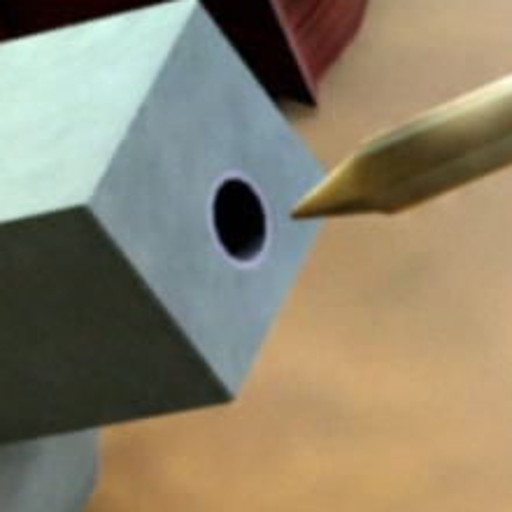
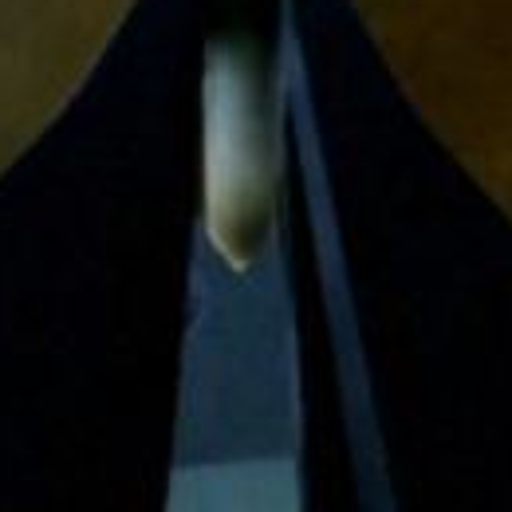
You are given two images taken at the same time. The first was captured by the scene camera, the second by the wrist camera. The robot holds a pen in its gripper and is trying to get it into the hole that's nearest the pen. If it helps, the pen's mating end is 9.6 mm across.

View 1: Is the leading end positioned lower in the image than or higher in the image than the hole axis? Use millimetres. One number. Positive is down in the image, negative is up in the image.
0.8
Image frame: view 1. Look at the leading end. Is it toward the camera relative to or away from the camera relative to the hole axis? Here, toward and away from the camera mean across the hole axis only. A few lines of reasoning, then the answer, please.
View 1: leading end at (292, 215), hole at (239, 219)
View 2: leading end at (240, 268), hole at (170, 296)
Let g be the gap along the axis, d the offset away from view 1's camera, and s the offset downward in view 1
s ≈ 0.8 mm
In view 1 it looks 6.2 mm out along the axis: 0.79 g + 0.61 d = 6.2
In view 2 it looks 9.2 mm across the axis (right is positive): -0.94 d + 0.34 s = 9.2
Solving: g = 15.2 mm, d = -9.5 mm
Answer: toward
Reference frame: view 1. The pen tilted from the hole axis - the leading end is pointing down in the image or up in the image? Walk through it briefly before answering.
Leading end at (292, 215)
20 mm back along its center line: (426, 157)
If it were straight, that would be at (427, 187)
The difference has a component of 29.4 px up in the image
At about 8.63 px/mm, that's 29.4 / 8.63 = 3.4 mm
Its rear end leans asin(3.4 / 20) = 10° that way, so its leading end points down in the image
Answer: down
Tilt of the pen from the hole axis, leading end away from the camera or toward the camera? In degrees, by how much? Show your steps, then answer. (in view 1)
If it were straight, the pen would be seen about 53° from end-on
It's seen about 58° from end-on
Its rear end leans 58 - 53 = 5° away from the camera, so its leading end points toward the camera
Answer: toward, 5°
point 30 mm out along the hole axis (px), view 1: (436, 178)
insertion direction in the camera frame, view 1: [-0.80, 0.18, 0.57]
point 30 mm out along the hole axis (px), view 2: (196, 171)
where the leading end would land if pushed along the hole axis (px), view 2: (225, 328)
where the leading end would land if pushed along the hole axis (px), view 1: (193, 236)
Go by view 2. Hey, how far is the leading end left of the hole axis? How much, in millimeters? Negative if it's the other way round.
-9.3
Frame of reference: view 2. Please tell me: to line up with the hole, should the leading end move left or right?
left
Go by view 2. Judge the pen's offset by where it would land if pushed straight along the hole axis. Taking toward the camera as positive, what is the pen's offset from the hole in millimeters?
1.9 mm
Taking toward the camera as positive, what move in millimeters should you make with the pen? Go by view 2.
-1.9 mm
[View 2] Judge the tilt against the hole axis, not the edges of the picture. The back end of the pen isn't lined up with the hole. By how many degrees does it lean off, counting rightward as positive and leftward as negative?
-7°
